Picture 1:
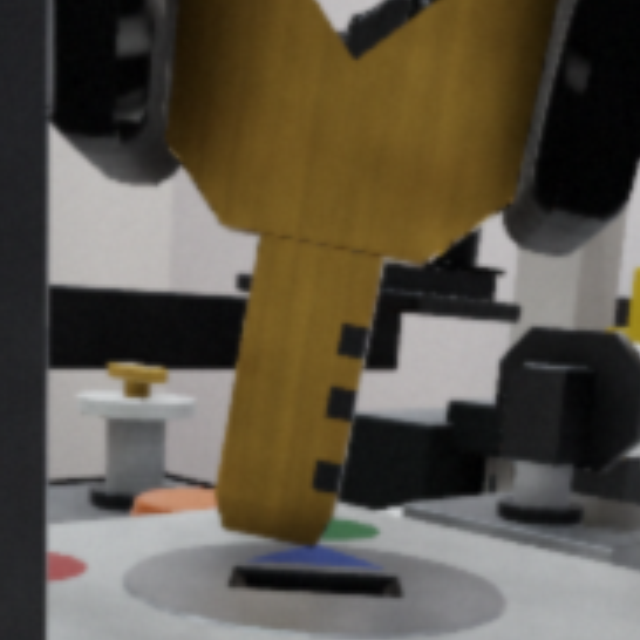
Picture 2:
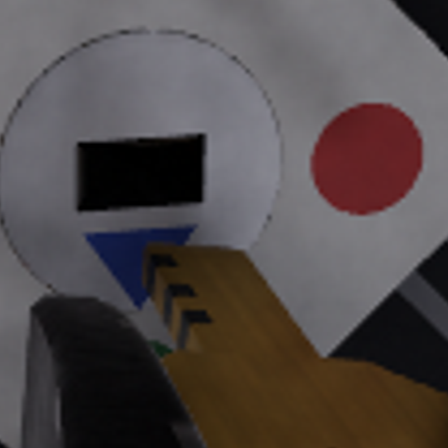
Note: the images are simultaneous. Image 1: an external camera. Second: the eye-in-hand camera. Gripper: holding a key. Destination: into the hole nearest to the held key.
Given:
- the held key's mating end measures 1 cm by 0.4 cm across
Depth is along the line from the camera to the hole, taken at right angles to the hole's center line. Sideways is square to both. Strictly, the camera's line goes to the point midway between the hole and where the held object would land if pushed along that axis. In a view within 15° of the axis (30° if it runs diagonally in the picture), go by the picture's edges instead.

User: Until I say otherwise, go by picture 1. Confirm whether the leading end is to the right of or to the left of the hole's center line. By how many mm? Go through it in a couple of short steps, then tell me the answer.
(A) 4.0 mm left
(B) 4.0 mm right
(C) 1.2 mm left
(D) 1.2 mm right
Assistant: Leading end at (269, 537), hole at (315, 581)
Gap along the axis ≈ 1.6 mm
Pushed straight in, it lands at (268, 556)
Its miss has a component of 48.6 px to the left
Scale that way ≈ 12.23 px/mm
Offset = 48.6 / 12.23 = 4.0 mm
Answer: A

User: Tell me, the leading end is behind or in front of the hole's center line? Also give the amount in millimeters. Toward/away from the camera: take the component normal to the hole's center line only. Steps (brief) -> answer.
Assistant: Picture 1: leading end at (269, 537), hole at (315, 581)
Picture 2: leading end at (184, 253), hole at (140, 173)
Let g be the gap along the axis, d the offset away from picture 1's camera, and s the offset to the right in picture 1
s ≈ -4.0 mm
In picture 1 it looks 3.5 mm out along the axis: 0.97 g + 0.23 d + 0.01 s = 3.5
In picture 2 it looks 2.7 mm across the axis (down is positive): 0.68 d + 0.73 s = 2.7
Solving: g = 1.7 mm, d = 8.3 mm
Answer: 8.3 mm behind

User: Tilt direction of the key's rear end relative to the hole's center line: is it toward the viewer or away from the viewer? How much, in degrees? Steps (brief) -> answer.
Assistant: If it were straight, the key would be seen about 79° from end-on
It's seen about 80° from end-on
Its rear end leans 80 - 79 = 1° away from the viewer, so its leading end points toward the viewer
Answer: 1 degree away

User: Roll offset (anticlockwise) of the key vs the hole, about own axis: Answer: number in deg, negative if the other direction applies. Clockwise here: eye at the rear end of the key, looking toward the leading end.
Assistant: -5
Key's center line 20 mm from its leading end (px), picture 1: (313, 298)
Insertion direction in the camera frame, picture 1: [-0.06, 0.97, 0.25]
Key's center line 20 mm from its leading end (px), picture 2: (249, 356)
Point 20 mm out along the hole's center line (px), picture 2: (227, 257)
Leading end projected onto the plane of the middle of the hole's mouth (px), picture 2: (178, 246)

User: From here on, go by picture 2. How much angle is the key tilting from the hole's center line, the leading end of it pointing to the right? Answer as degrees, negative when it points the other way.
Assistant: 6
